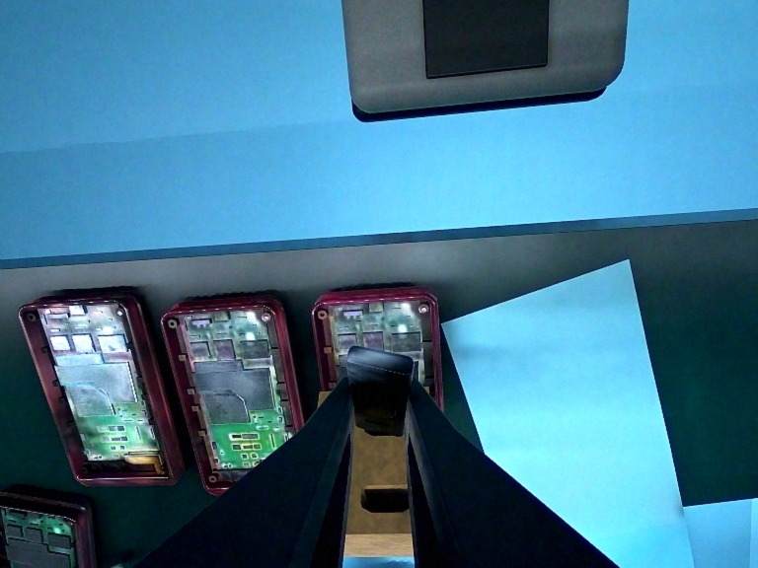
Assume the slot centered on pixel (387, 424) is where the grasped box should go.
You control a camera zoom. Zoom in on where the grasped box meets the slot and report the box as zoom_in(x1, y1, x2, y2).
zoom_in(250, 250, 520, 520)
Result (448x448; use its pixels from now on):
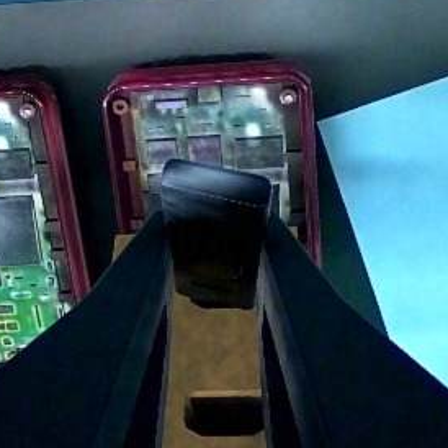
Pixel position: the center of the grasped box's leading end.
(216, 291)
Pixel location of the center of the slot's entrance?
(227, 290)
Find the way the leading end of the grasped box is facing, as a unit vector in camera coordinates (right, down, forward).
[0.00, 0.62, 0.79]
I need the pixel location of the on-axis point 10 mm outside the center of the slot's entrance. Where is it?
(222, 271)
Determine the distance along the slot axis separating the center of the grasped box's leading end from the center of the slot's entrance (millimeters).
28.3
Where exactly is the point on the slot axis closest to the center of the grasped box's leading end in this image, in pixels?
(213, 230)
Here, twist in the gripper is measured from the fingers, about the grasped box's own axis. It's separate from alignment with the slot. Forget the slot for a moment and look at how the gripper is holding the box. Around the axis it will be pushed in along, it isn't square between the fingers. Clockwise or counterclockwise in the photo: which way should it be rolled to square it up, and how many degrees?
counterclockwise, 13 degrees
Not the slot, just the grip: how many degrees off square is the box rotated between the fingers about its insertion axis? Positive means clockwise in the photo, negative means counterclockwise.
13°
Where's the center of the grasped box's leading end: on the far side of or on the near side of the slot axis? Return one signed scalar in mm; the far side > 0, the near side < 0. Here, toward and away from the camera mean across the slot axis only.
-12.8
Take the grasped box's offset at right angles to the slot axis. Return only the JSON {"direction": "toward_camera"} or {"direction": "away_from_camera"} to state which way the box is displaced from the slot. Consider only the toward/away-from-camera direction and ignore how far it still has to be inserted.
{"direction": "toward_camera"}
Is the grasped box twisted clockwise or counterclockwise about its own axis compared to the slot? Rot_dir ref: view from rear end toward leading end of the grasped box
clockwise
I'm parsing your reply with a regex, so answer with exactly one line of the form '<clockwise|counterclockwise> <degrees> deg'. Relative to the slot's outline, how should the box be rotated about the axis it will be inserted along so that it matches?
counterclockwise 12 deg
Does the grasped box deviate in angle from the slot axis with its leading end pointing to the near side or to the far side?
far side
